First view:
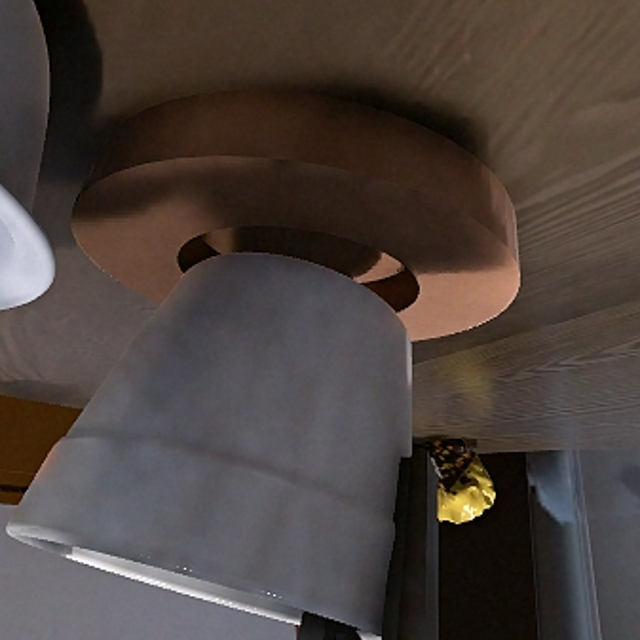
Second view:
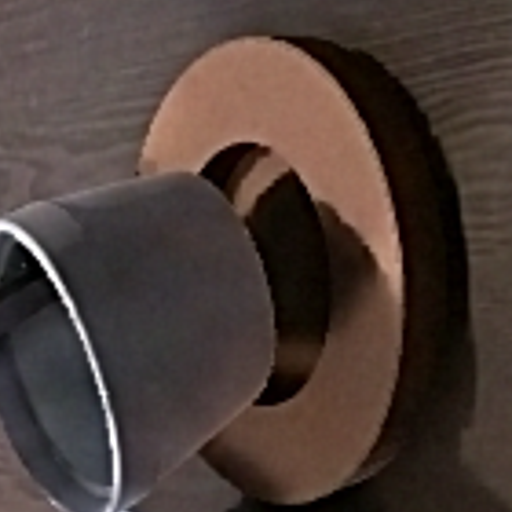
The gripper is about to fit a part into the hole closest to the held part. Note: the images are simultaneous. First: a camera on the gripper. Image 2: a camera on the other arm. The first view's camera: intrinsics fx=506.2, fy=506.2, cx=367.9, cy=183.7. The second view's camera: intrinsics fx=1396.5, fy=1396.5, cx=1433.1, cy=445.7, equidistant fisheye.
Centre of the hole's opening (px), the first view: (299, 283)
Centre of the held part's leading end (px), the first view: (295, 319)
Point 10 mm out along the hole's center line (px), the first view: (294, 313)
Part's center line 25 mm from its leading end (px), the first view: (268, 402)
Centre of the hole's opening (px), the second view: (249, 275)
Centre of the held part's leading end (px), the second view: (209, 286)
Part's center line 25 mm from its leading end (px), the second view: (146, 319)
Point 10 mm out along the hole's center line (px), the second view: (225, 281)
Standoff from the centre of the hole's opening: 13.3 mm
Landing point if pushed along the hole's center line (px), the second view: (241, 279)
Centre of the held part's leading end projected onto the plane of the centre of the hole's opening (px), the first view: (302, 278)
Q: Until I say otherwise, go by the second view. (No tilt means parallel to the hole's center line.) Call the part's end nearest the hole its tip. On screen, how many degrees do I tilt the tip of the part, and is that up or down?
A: 11°, down
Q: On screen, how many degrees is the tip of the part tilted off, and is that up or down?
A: 11°, up
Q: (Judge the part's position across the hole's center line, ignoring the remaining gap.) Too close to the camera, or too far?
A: Too far.
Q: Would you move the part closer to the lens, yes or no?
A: Yes
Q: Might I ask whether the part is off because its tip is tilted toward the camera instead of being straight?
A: Yes
